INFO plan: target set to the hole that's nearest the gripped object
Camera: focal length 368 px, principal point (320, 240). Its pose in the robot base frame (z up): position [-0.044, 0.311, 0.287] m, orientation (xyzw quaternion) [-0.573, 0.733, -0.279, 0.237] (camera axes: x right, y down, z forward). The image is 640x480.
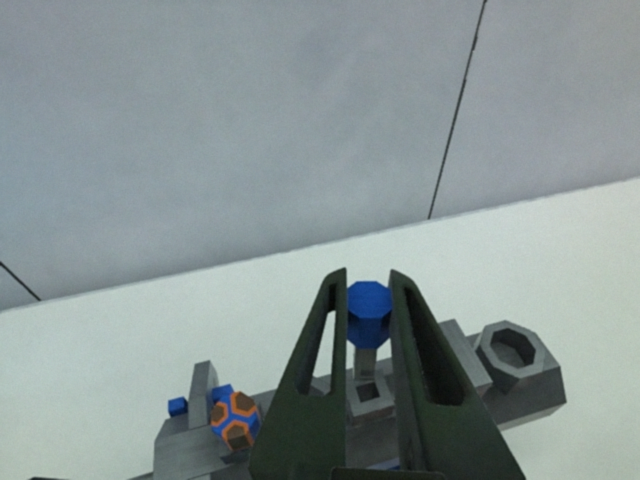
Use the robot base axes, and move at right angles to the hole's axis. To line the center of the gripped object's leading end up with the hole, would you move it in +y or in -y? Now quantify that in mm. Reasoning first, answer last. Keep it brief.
Move right ≈ 2.8 mm, along [-0.46, -0.89, 0.00]
Move away from the camera ≈ -0.4 mm, along [0.89, -0.46, 0.00]
y: 2.8 × -0.89 + -0.4 × -0.46 = -2.3 mm
So: 2.3 mm -y

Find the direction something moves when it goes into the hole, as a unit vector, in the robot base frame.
[0.00, 0.00, -1.00]

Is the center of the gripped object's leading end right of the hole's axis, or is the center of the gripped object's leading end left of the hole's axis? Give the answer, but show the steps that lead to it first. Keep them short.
Leading end at (363, 374), hole at (367, 391)
Gap along the axis ≈ 15.4 mm
Pushed straight in, it lands at (361, 389)
Its miss has a component of 6.7 px left
Scale that way ≈ 2.45 px/mm
Offset = 6.7 / 2.45 = 2.7 mm
So: Left

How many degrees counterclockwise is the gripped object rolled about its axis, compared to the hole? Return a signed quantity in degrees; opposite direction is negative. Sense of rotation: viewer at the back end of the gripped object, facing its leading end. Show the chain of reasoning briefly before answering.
Across its leading end, its midline runs from (353, 374) to (373, 374)
Matched to the hole, that would run from (353, 376) to (373, 371)
So it's rolled about 16° clockwise
So: -16

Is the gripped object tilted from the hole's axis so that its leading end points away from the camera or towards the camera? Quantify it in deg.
10° towards

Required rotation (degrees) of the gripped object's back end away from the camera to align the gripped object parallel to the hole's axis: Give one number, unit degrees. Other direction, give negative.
-10

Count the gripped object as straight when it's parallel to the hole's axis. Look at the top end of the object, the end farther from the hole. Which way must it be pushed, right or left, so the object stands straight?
Right

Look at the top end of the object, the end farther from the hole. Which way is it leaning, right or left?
Left

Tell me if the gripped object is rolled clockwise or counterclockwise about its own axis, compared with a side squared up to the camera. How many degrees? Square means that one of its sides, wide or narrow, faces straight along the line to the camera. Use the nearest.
7° counterclockwise

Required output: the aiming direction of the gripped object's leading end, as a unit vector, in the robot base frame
[-0.17, 0.03, -0.98]
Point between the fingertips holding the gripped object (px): (367, 282)
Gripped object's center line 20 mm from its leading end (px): (365, 341)
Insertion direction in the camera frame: [0.03, 0.68, 0.73]
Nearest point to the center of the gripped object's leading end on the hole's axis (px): (370, 376)
